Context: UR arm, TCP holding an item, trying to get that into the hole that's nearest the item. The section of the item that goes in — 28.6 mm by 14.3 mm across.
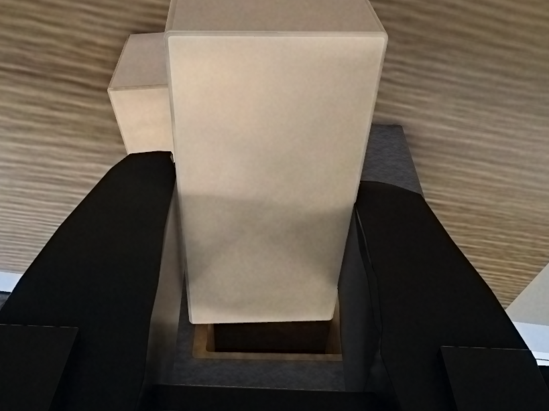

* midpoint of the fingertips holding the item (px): [264, 207]
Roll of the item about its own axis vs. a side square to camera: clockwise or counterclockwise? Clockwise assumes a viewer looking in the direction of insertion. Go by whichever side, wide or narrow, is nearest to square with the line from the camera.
counterclockwise
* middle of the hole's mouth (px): [275, 319]
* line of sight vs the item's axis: 38 degrees
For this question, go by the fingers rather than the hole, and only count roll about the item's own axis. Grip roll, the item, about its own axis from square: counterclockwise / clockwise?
counterclockwise
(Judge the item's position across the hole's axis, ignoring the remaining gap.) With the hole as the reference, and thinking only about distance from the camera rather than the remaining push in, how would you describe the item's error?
Closer to the camera than the target
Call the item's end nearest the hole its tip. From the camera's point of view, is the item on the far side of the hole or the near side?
The near side
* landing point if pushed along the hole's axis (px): [257, 337]
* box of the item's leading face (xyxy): [188, 266, 333, 328]
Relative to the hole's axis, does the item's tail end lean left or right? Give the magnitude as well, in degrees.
0 degrees
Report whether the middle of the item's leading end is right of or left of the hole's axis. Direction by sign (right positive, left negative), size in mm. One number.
-3.7
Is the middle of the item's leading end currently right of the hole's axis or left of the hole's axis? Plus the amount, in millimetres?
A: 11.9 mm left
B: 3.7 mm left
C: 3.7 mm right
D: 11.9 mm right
B
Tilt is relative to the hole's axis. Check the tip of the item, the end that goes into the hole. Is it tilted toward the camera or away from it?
Toward the camera
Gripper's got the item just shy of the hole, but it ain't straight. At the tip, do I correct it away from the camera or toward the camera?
Away
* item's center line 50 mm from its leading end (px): [272, 80]
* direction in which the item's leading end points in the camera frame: [-0.06, 0.78, 0.62]
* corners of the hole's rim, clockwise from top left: [211, 288], [337, 290], [345, 354], [205, 352]
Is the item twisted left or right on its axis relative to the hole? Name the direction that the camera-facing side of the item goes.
right
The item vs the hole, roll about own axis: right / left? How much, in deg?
right, 5 degrees
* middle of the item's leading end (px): [259, 295]
